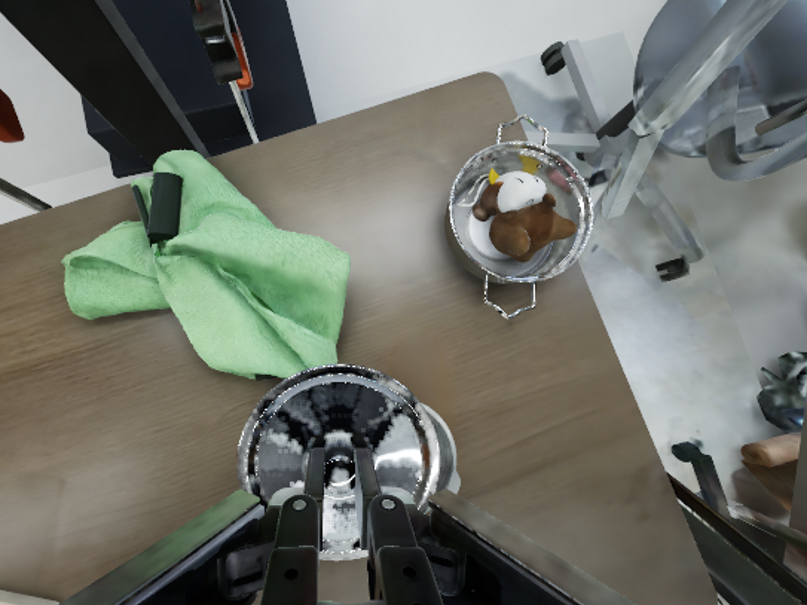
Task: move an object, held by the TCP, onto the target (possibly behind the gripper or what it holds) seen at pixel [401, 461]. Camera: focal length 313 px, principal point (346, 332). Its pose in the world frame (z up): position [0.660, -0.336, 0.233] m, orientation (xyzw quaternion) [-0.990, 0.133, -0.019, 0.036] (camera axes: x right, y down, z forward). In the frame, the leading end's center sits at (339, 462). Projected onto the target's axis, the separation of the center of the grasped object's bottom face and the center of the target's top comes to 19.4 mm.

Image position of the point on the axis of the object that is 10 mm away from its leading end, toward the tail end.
(339, 473)
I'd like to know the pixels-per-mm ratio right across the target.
1.8
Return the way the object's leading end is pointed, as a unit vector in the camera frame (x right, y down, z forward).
[-0.04, -0.08, 1.00]
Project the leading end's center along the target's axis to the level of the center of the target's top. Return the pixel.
(339, 450)
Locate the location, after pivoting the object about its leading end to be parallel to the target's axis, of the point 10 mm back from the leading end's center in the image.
(339, 470)
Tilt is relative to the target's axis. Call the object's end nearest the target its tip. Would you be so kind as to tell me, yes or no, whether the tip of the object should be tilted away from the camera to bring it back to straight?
Yes
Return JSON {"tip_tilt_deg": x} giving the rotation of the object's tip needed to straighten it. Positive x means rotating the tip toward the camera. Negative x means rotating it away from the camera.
{"tip_tilt_deg": -9}
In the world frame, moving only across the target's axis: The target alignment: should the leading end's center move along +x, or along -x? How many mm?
+x, 31.6 mm
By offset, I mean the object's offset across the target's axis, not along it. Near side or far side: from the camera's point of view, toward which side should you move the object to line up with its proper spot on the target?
Far side
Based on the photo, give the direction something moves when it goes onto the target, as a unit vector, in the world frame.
[0.00, 0.00, -1.00]
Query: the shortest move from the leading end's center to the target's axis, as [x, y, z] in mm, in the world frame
[31.6, -14.8, 0.0]
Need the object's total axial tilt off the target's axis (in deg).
9°
